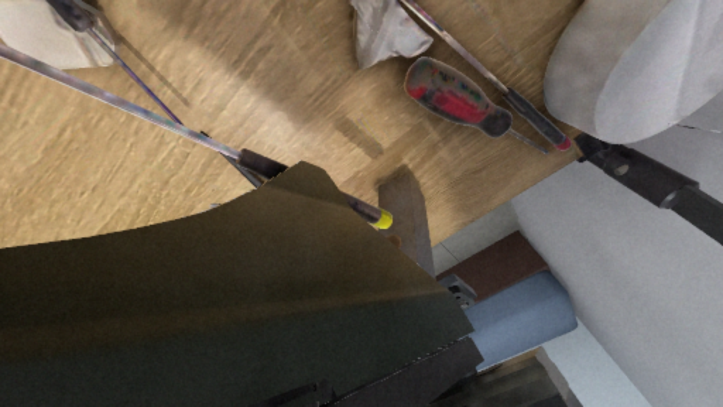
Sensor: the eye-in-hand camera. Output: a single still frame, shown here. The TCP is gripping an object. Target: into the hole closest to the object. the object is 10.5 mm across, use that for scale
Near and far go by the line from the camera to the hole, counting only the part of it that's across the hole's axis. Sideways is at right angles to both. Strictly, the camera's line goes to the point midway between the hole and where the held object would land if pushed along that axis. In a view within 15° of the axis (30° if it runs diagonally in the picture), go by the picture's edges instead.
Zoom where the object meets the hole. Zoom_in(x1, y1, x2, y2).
zoom_in(290, 130, 440, 280)
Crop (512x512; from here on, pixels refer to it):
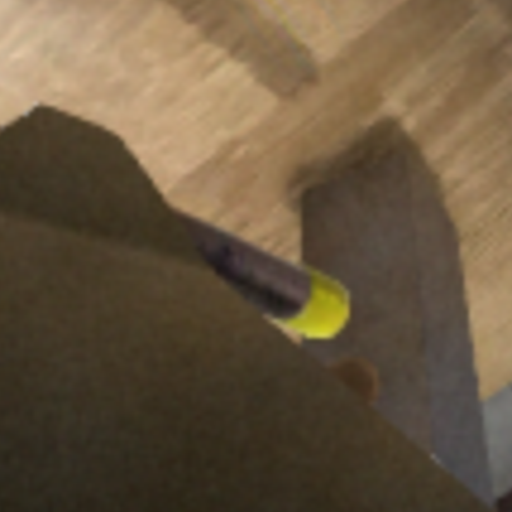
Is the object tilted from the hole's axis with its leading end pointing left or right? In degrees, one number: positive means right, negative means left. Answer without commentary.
15
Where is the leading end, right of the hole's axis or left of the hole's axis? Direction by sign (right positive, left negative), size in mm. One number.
8.0
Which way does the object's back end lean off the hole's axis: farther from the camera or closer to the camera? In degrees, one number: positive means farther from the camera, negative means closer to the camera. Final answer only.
-2
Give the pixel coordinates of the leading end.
[330, 311]
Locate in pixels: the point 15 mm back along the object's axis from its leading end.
[272, 285]
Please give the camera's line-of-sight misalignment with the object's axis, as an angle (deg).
42
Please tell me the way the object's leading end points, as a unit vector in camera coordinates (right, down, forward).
[0.68, 0.32, 0.66]
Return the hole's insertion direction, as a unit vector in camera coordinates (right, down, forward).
[0.53, 0.54, 0.65]
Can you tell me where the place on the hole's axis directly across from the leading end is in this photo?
[297, 344]
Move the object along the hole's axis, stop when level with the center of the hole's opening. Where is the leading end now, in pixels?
[376, 360]
